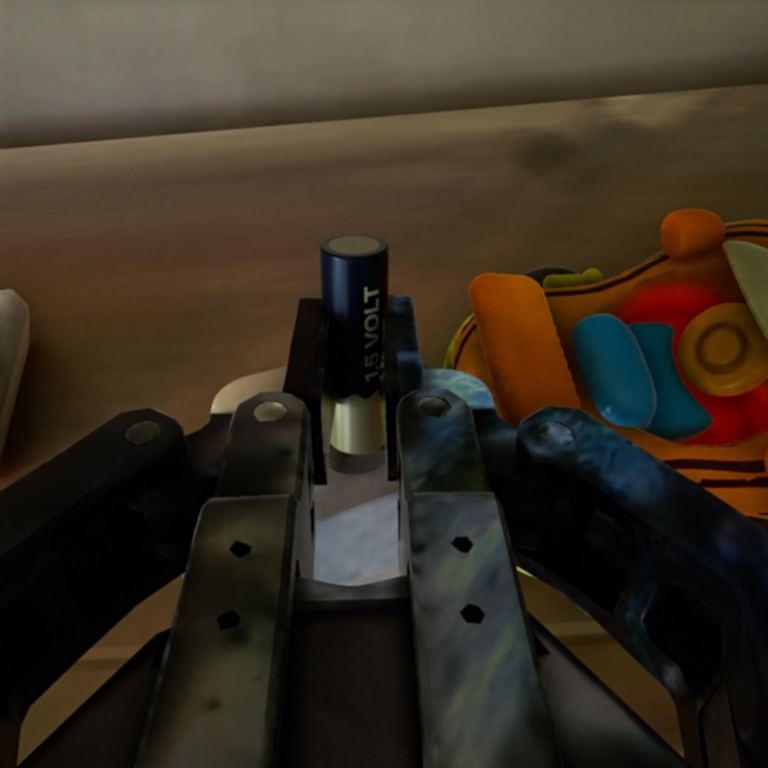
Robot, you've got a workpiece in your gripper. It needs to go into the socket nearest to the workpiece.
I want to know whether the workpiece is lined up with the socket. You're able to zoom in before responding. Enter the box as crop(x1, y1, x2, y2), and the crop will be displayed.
crop(170, 180, 480, 490)
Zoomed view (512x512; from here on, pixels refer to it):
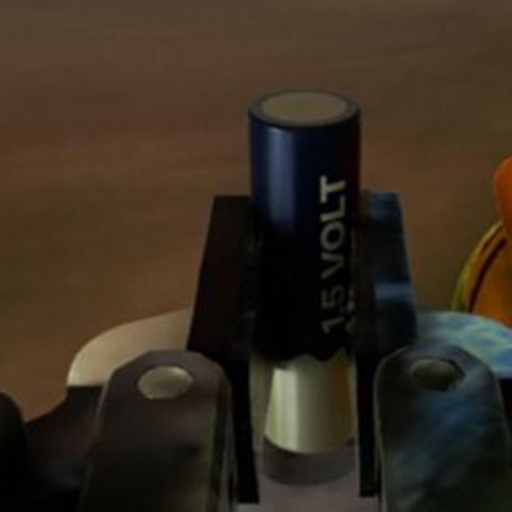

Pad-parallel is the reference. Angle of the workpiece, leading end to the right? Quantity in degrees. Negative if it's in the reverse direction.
0

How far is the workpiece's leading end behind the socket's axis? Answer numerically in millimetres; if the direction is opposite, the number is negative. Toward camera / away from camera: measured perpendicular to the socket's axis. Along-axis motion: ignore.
-1

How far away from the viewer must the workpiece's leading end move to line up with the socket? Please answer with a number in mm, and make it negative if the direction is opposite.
1

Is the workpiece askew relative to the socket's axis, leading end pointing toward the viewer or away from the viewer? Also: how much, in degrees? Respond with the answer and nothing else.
Toward, 3°

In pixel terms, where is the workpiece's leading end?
(310, 430)

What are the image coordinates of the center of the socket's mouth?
(313, 438)

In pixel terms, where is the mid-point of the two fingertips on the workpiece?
(307, 255)

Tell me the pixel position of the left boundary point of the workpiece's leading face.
(263, 436)

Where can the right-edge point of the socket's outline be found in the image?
(376, 422)

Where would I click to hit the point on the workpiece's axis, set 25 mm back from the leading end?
(307, 286)

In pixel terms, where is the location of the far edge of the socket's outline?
(303, 397)

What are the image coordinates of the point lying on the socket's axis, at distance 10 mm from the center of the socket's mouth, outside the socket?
(301, 388)

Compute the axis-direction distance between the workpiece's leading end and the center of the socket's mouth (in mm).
2 mm

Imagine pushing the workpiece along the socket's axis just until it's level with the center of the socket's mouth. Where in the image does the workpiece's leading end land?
(312, 441)
